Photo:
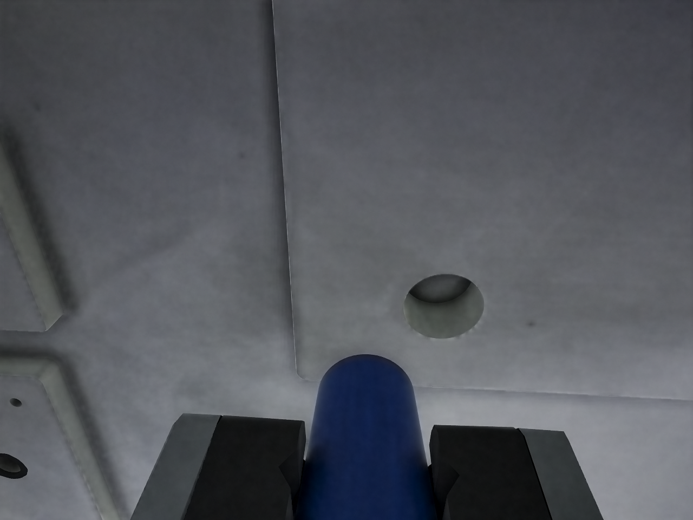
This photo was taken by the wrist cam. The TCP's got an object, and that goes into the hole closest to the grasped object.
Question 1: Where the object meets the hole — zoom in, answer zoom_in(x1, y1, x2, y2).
zoom_in(180, 170, 530, 520)
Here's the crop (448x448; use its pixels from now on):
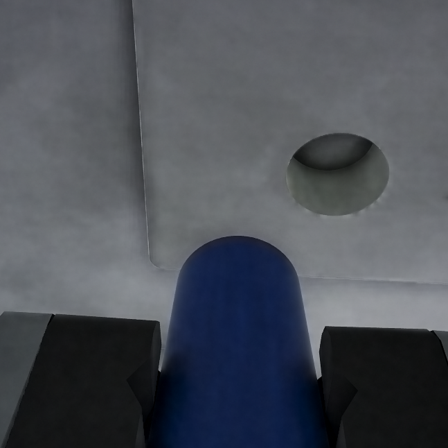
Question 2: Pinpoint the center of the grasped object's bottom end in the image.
[238, 290]
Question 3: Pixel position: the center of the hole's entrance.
[337, 176]
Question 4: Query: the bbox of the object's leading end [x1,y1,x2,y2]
[176, 234, 299, 343]
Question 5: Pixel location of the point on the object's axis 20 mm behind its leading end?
[237, 400]
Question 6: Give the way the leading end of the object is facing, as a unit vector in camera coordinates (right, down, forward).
[0.04, -0.27, 0.96]
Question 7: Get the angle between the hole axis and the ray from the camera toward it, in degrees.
37 degrees
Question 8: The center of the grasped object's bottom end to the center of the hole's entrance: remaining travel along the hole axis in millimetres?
26.7 mm
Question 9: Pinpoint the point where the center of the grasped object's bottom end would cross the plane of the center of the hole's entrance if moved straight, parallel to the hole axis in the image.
[242, 169]
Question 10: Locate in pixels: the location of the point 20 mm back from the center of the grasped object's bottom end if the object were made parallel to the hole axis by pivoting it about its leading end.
[232, 438]
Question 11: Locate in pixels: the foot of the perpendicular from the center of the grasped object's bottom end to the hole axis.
[359, 299]
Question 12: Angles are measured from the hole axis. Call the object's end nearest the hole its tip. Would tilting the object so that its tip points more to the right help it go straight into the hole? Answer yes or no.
yes
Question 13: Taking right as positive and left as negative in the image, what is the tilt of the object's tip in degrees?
-3°
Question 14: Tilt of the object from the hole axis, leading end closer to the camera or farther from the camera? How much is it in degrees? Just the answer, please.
Farther, 15 degrees
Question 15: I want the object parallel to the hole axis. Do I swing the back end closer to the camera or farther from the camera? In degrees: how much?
Farther, 15 degrees
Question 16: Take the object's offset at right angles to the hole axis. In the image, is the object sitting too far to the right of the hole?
No
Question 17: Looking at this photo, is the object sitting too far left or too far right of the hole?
It's sitting too far left.
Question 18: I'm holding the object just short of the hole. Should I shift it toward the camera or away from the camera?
I should shift it away from the camera.
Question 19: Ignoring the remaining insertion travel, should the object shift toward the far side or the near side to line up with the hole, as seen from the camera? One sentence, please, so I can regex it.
It should shift toward the far side.
